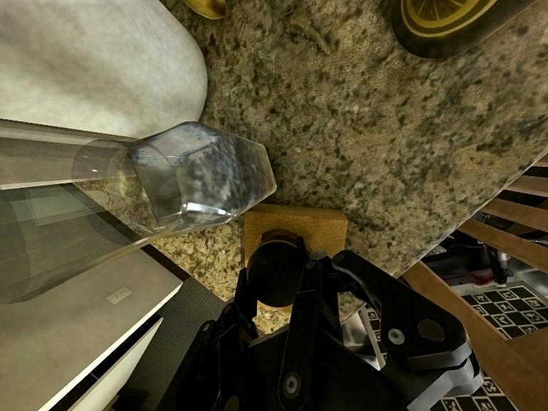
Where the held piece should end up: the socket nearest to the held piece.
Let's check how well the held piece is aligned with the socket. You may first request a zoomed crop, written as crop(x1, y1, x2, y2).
crop(240, 200, 350, 310)
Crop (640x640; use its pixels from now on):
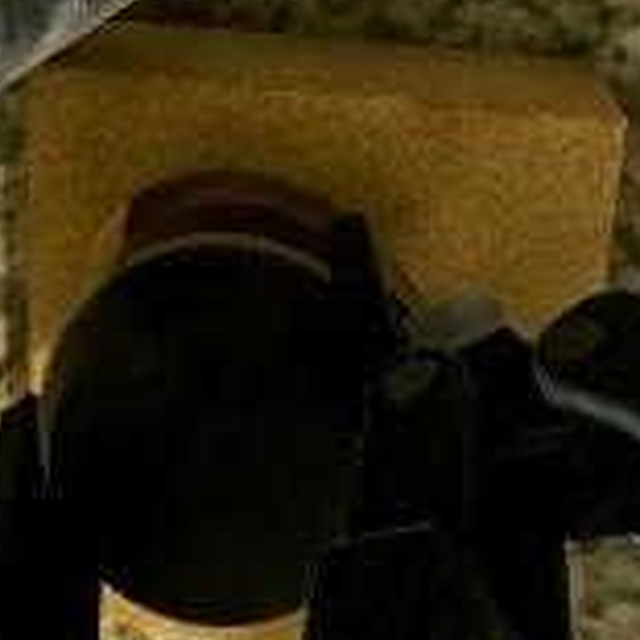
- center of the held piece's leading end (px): (230, 335)
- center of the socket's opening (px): (235, 322)
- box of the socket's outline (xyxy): [81, 168, 401, 466]
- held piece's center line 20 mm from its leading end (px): (223, 395)
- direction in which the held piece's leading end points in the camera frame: [0.08, -0.16, 0.98]
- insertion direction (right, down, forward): [0.23, -0.23, 0.95]
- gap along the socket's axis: 4.1 mm
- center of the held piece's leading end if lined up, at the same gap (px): (230, 334)
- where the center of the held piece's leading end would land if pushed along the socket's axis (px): (235, 323)

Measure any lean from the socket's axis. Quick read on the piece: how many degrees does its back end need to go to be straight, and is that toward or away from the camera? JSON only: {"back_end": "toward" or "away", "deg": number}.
{"back_end": "away", "deg": 7}

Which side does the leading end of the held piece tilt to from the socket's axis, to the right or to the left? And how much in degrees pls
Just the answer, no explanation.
left, 7°

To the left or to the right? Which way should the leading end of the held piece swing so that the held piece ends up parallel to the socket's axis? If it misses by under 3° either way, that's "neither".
right
